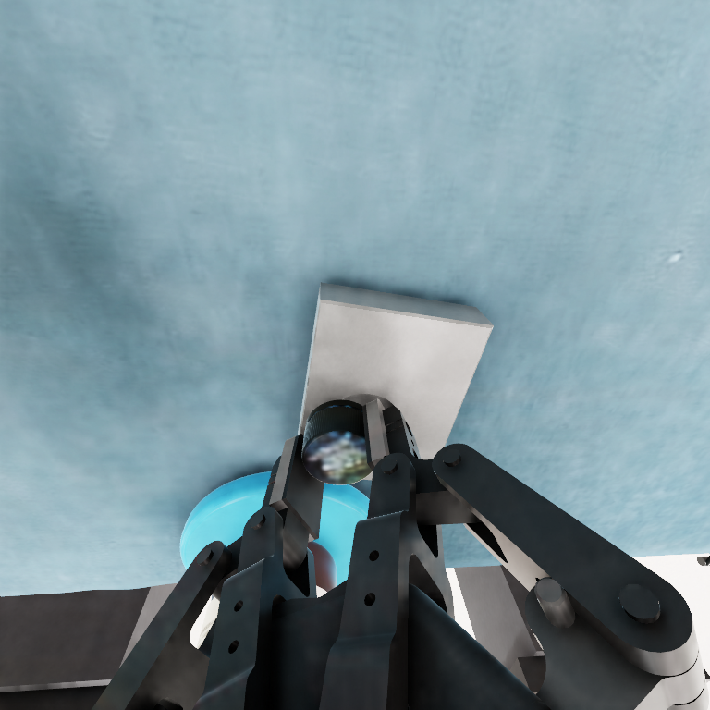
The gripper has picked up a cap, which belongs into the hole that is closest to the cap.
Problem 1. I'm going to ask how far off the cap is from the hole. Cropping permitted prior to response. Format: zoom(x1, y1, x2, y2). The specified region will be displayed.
zoom(220, 300, 460, 540)
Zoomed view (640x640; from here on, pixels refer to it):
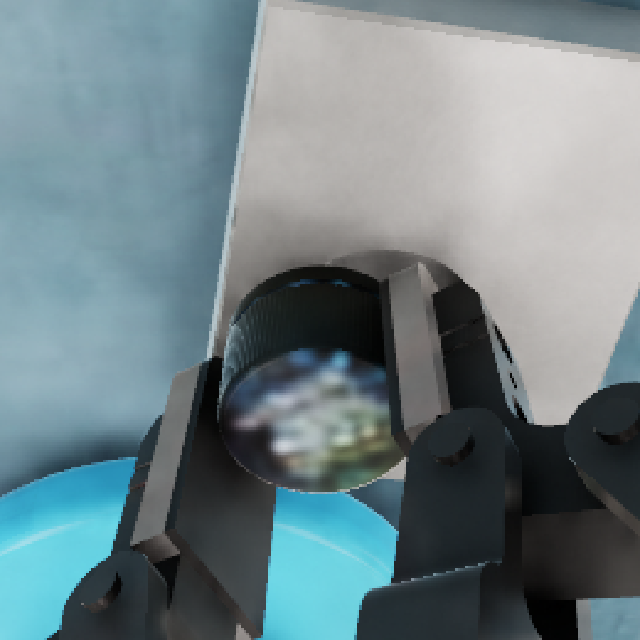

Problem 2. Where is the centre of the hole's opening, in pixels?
(381, 332)

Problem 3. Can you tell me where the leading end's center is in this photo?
(321, 339)

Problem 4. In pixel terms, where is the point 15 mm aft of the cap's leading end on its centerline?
(324, 406)

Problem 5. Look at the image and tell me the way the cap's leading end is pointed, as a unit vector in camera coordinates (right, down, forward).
[-0.06, -0.49, 0.87]

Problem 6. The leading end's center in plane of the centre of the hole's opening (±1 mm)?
yes

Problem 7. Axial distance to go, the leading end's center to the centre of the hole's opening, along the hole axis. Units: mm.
0.5 mm

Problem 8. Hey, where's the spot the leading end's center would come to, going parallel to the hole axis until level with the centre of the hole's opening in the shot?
(321, 337)

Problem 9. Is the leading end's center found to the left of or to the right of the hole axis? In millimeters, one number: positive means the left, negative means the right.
9.7

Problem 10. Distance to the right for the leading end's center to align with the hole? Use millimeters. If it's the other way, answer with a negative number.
9.7
